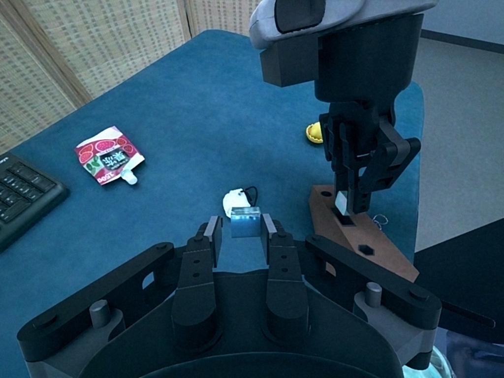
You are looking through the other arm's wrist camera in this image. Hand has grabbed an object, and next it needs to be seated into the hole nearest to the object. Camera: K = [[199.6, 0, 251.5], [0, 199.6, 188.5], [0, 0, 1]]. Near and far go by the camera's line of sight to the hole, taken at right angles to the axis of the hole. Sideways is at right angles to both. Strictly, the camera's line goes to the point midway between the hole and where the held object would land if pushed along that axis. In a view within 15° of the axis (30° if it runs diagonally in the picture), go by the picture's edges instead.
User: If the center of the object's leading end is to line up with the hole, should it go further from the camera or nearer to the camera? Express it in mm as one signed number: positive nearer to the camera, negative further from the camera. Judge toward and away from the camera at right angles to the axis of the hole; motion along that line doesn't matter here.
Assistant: 9.6

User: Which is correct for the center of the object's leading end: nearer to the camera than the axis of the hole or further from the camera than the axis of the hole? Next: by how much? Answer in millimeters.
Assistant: Further, 9.6 mm

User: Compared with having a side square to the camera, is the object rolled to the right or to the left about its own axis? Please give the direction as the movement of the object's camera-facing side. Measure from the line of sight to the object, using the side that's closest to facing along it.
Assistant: Right

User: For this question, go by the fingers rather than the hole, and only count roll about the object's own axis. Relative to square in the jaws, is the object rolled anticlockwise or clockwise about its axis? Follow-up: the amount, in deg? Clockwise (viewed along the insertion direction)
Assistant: Clockwise, 1 degree

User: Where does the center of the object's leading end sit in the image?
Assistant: (342, 209)

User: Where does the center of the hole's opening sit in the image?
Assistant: (342, 216)

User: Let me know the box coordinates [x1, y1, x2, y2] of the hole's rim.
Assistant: [331, 209, 354, 224]

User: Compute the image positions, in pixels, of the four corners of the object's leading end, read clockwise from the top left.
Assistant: (334, 203), (341, 203), (351, 216), (343, 216)

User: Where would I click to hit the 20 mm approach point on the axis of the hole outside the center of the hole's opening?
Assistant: (346, 202)

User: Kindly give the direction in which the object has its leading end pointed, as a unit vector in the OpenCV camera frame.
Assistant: [0.00, 0.86, 0.52]

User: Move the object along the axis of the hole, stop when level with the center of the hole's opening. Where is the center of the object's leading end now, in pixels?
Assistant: (342, 212)
